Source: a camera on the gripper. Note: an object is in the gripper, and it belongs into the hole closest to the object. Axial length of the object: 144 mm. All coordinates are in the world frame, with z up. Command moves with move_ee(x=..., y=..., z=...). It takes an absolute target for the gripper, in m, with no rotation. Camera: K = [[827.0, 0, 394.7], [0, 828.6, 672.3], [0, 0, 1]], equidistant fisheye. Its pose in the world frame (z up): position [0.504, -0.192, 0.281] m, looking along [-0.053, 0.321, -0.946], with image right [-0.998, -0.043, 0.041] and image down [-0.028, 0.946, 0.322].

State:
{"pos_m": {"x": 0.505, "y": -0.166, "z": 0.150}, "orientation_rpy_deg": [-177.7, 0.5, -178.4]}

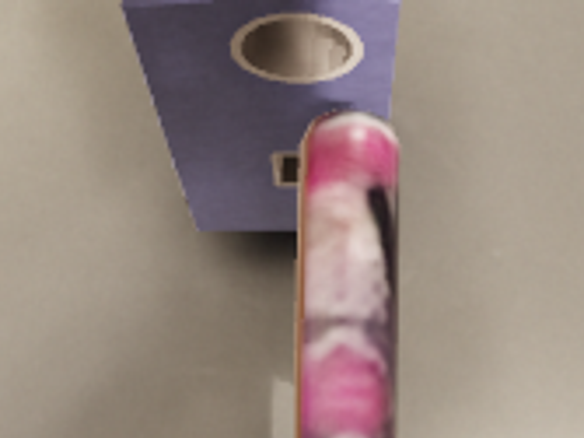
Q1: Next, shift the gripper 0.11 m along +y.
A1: move_ee(x=0.505, y=-0.056, z=0.150)
